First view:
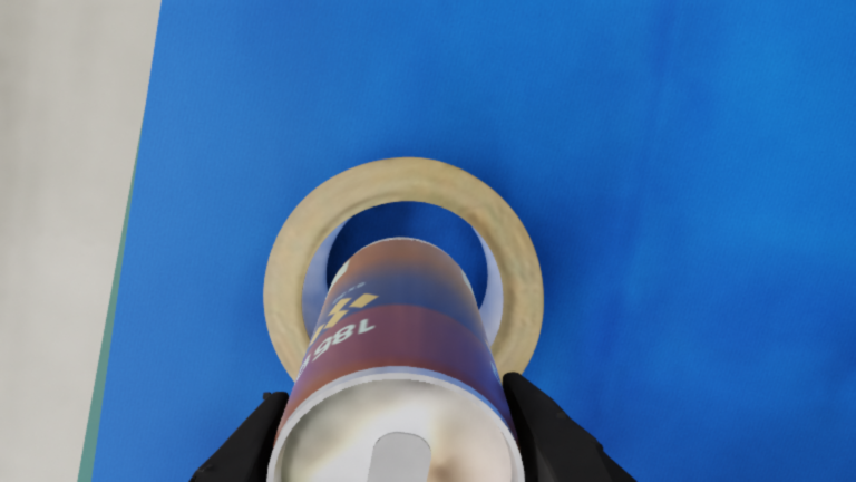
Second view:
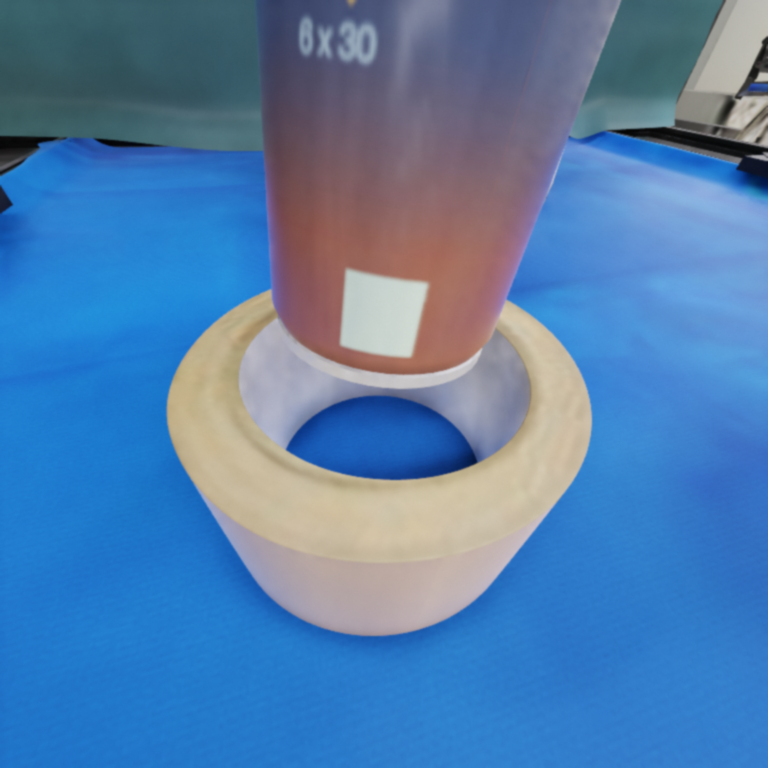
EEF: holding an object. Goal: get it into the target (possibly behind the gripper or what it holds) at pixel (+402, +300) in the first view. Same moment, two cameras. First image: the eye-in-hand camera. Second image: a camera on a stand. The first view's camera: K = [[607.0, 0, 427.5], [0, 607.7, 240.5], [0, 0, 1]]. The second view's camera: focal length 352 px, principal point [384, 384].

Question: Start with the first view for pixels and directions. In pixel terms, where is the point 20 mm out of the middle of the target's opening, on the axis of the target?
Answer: [400, 312]

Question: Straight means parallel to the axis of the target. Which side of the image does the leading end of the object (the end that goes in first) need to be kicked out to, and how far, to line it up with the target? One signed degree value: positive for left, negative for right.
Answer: -2°

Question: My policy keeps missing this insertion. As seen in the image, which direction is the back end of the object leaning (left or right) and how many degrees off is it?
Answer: Right, 2 degrees

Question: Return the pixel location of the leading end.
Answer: [401, 304]

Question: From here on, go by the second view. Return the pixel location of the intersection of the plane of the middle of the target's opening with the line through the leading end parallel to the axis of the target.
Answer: [381, 359]

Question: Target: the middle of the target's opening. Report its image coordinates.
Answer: [384, 359]

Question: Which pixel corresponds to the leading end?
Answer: [382, 324]

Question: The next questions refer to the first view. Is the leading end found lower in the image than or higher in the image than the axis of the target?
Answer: higher

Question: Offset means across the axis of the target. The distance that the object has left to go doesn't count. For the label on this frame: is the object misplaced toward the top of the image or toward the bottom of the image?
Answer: Top

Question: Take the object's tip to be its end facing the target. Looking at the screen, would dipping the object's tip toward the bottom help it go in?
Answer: Yes

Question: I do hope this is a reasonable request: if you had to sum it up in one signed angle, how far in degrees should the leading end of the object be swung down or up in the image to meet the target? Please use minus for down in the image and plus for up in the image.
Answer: -8°

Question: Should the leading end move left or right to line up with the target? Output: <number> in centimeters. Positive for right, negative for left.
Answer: -0.01

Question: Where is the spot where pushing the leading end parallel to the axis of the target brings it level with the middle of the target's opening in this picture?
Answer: [402, 297]

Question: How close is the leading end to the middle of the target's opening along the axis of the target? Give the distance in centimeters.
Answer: 1.15 cm

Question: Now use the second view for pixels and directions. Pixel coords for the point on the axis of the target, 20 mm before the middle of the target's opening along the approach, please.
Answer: [387, 293]

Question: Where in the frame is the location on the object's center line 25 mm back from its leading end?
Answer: [399, 218]

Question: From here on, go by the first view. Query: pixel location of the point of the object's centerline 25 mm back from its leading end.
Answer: [400, 331]
